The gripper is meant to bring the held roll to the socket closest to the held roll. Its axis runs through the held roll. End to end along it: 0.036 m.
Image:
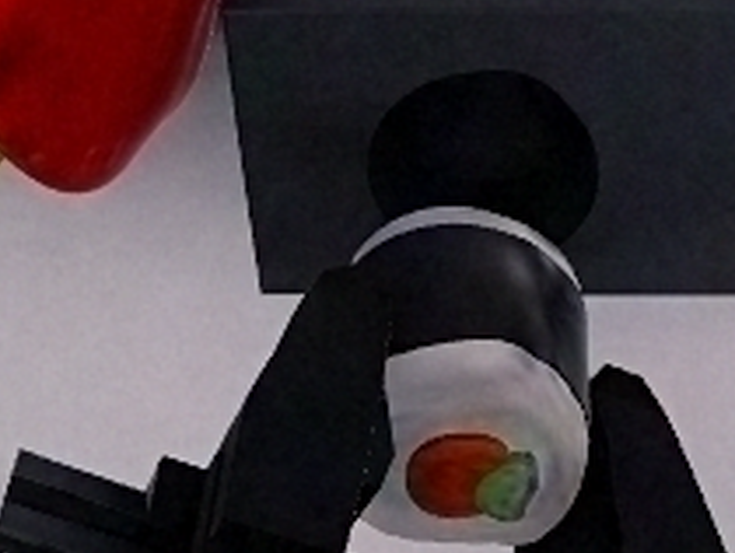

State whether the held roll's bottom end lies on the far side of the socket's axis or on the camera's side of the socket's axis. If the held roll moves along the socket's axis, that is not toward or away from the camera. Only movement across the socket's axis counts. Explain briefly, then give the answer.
Leading end at (464, 295), socket at (487, 173)
Gap along the axis ≈ 26.8 mm
Pushed straight in, it lands at (464, 180)
Its miss has a component of 7.2 px away from the camera
Scale that way ≈ 5.05 px/mm
Offset = 7.2 / 5.05 = 1.4 mm
=> far side
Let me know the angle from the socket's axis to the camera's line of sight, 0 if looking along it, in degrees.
37°
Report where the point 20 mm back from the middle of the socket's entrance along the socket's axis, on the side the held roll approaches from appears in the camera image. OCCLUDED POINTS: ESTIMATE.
(489, 255)
